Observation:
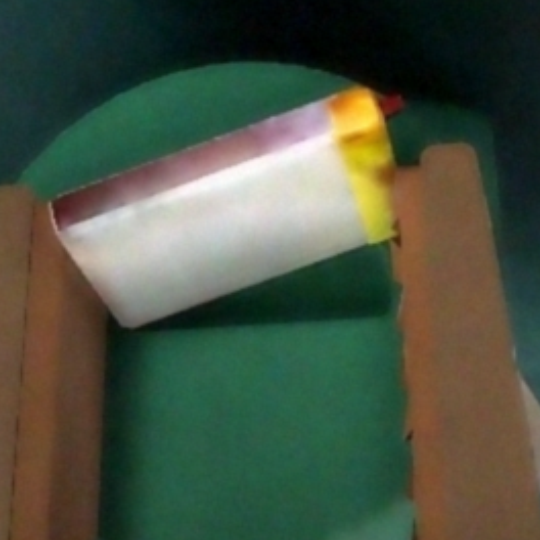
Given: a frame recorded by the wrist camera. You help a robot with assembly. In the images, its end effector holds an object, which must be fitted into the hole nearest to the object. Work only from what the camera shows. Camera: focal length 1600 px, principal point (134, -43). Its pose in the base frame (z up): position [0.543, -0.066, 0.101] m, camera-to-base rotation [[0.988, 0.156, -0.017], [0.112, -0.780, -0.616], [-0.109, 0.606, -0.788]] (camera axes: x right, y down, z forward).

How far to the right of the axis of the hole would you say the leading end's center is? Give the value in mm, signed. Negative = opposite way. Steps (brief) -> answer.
Leading end at (263, 266), hole at (220, 287)
Gap along the axis ≈ 0.5 mm
Pushed straight in, it lands at (264, 269)
Its miss has a component of 47.6 px right
Scale that way ≈ 11.18 px/mm
Offset = 47.6 / 11.18 = 4.3 mm
Final answer: 4.3
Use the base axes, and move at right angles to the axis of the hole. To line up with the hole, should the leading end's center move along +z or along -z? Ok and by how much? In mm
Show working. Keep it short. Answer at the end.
Move right ≈ -4.3 mm, along [0.84, 0.41, -0.36]
Move to the far side ≈ 0.1 mm, along [-0.44, 0.11, -0.89]
z: -4.3 × -0.36 + 0.1 × -0.89 = 1.5 mm
Final answer: 1.5 mm +z
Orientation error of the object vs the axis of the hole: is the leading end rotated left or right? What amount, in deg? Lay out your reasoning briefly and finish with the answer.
Leading end at (263, 266)
20 mm back along its center line: (212, 155)
If it were straight, that would be at (216, 155)
The difference has a component of 3.8 px left
At about 12.55 px/mm, that's 3.8 / 12.55 = 0.3 mm
Its rear end leans asin(0.3 / 20) = 1° that way, so its leading end points right
Final answer: 1° right
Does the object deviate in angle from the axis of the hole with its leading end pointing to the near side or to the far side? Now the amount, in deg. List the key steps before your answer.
Leading end at (263, 266)
20 mm back along its center line: (212, 155)
If it were straight, that would be at (216, 155)
The difference has a component of 2.3 px to the far side
At about 10.72 px/mm, that's 2.3 / 10.72 = 0.2 mm
Its rear end leans asin(0.2 / 20) = 1° that way, so its leading end points to the near side
Final answer: 1° to the near side
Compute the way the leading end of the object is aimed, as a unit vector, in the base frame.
[0.34, -0.90, -0.27]
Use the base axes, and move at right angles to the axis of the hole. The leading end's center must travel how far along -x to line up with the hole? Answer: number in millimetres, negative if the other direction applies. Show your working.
Move right ≈ -4.3 mm, along [0.84, 0.41, -0.36]
Move to the far side ≈ 0.1 mm, along [-0.44, 0.11, -0.89]
x: -4.3 × 0.84 + 0.1 × -0.44 = -3.7 mm
Final answer: 3.7
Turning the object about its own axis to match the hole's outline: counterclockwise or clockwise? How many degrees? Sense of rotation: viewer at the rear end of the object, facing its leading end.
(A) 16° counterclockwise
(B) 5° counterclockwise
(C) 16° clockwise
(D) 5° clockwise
C
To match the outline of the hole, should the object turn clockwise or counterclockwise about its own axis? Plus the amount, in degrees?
16° clockwise
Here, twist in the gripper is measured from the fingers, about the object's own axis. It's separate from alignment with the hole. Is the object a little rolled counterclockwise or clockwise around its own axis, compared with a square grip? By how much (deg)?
17° counterclockwise
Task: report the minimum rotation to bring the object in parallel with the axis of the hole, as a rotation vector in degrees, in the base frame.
[0, 0, -1]
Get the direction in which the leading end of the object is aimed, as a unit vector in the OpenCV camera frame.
[0.26, 0.59, 0.76]
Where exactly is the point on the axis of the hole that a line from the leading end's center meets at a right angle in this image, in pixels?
(219, 285)
